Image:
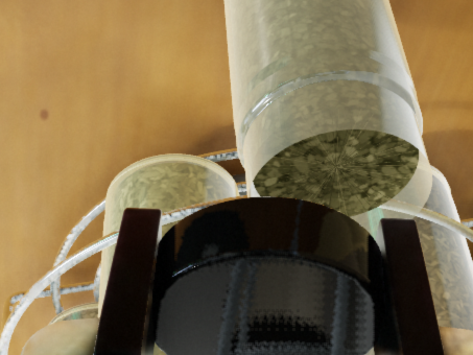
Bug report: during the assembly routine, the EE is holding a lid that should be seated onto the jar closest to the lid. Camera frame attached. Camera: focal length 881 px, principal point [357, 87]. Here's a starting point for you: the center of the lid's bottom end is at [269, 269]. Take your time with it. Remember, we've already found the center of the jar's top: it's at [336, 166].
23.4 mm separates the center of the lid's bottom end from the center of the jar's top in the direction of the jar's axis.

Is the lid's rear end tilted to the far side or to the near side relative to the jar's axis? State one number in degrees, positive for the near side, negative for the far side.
1
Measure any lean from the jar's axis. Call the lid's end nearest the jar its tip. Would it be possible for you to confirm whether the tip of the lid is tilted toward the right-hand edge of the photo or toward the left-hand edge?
It is tilted toward the right-hand edge.
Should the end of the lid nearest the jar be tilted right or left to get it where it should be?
left
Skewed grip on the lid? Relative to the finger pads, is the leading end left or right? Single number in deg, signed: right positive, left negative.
1
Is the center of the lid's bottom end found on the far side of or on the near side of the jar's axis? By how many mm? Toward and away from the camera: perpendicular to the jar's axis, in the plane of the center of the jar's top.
Far side, 0.5 mm
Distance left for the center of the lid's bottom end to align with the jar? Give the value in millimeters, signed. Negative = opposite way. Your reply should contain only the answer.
-16.8
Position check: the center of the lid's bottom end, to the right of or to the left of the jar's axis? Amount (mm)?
Left, 16.8 mm
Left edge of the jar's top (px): [251, 179]
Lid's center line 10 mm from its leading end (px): [267, 313]
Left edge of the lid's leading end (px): [155, 277]
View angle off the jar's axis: 49°
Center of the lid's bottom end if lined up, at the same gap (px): [352, 254]
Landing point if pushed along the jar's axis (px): [259, 180]
